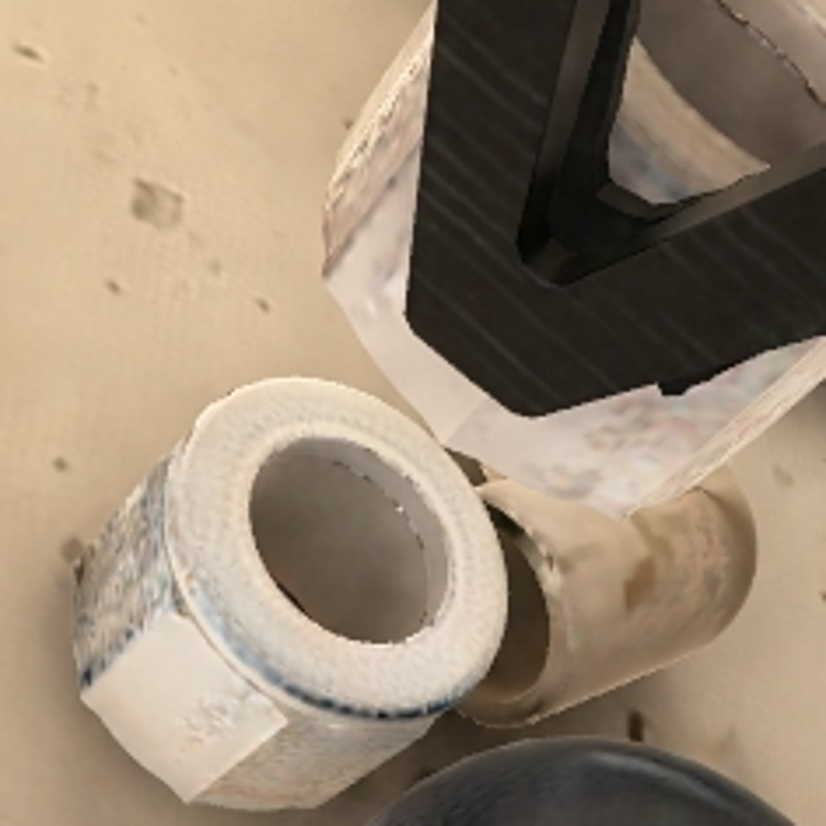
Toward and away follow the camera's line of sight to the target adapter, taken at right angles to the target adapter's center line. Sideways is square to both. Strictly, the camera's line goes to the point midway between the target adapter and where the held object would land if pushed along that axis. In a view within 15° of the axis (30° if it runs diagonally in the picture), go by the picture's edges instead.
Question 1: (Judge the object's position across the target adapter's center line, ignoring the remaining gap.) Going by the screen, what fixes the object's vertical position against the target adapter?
Bring it lower
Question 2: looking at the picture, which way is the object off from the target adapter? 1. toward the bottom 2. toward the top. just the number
2
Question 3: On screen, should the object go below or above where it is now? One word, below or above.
below
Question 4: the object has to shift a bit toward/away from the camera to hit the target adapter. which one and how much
away, 2.2 mm
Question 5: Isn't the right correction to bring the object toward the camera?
No
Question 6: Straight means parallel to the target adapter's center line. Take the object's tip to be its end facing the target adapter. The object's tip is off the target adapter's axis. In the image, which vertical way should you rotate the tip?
Up
